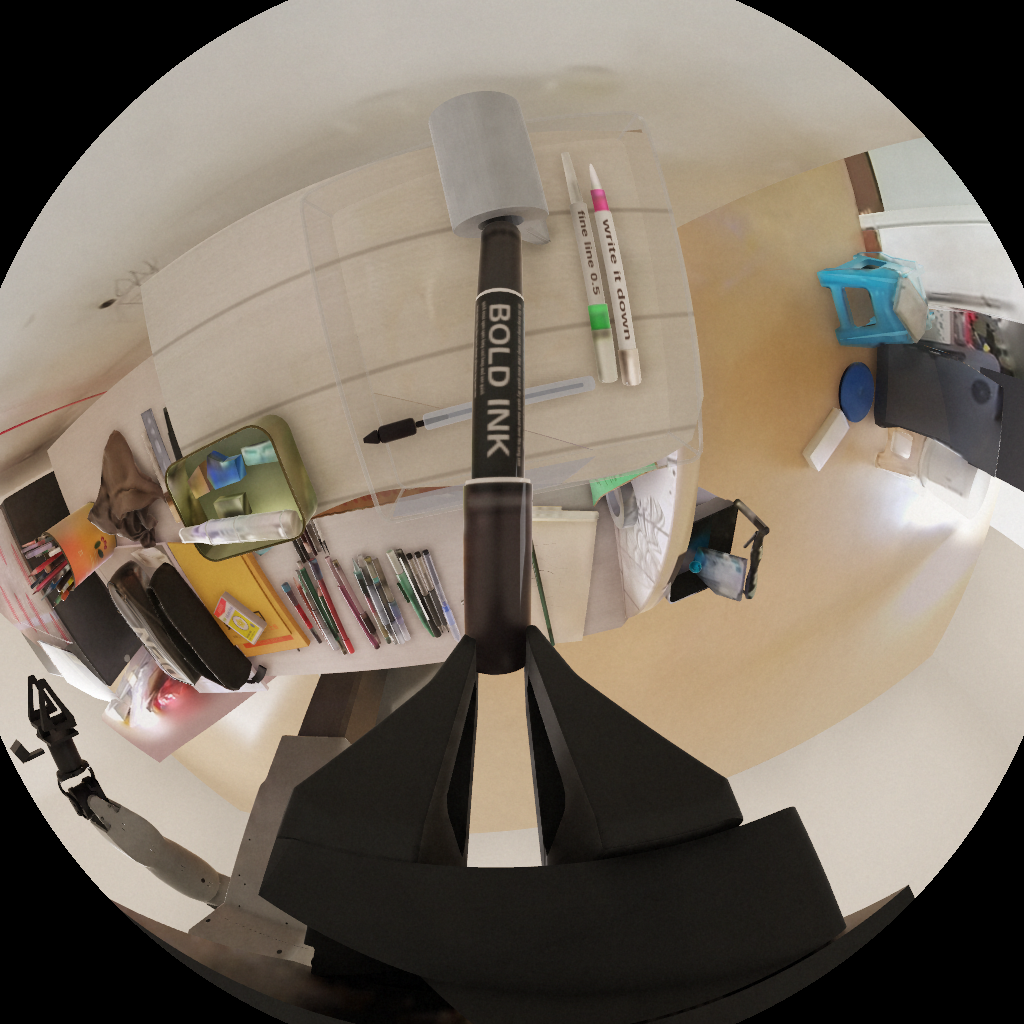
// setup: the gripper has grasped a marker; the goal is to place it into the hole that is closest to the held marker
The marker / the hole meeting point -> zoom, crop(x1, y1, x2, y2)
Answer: crop(430, 180, 650, 400)
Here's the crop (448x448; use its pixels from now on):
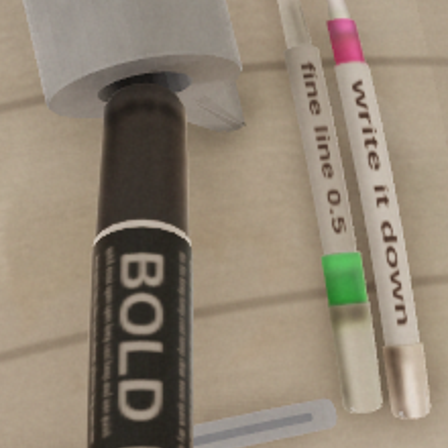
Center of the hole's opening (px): (144,88)
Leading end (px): (146,102)
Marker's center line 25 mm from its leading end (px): (144,210)
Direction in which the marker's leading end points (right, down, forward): [0.00, -1.00, 0.02]
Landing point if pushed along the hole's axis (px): (141,80)
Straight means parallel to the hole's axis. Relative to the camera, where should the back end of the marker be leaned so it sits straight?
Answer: Away from the camera
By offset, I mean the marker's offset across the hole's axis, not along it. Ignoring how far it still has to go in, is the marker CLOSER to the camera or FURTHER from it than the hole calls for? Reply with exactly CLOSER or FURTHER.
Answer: CLOSER
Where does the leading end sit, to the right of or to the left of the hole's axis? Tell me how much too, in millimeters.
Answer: 0.3 mm left
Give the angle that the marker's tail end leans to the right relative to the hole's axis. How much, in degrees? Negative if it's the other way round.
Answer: -9
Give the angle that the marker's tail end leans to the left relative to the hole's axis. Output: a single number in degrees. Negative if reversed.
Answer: +9
